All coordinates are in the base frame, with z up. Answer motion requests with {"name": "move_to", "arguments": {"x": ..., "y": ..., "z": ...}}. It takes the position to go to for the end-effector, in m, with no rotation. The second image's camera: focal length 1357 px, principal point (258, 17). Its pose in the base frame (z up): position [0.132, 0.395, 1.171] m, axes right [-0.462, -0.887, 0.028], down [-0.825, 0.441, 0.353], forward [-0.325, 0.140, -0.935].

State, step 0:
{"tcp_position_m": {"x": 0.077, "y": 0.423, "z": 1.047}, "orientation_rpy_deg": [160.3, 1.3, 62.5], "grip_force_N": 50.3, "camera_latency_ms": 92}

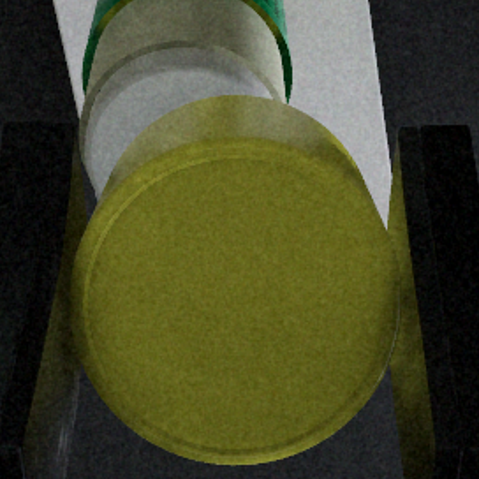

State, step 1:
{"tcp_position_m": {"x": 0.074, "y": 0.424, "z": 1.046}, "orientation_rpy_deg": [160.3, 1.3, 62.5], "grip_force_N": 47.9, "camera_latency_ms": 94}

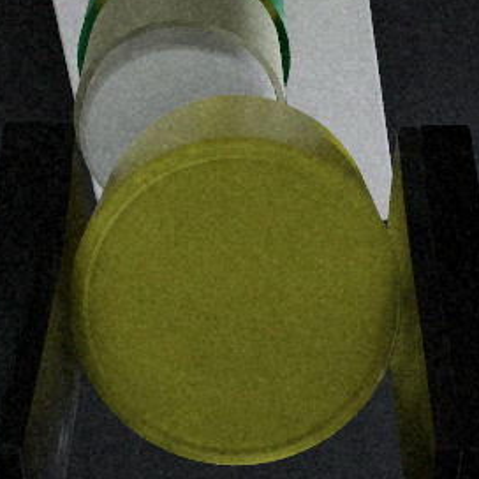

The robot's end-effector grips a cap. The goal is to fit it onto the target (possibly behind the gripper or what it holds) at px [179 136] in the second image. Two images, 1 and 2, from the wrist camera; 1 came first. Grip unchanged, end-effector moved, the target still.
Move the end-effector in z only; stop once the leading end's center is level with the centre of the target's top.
{"name": "move_to", "arguments": {"x": 0.074, "y": 0.424, "z": 1.026}}

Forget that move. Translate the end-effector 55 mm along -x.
{"name": "move_to", "arguments": {"x": 0.019, "y": 0.424, "z": 1.046}}

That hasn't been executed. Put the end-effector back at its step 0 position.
{"name": "move_to", "arguments": {"x": 0.077, "y": 0.423, "z": 1.047}}
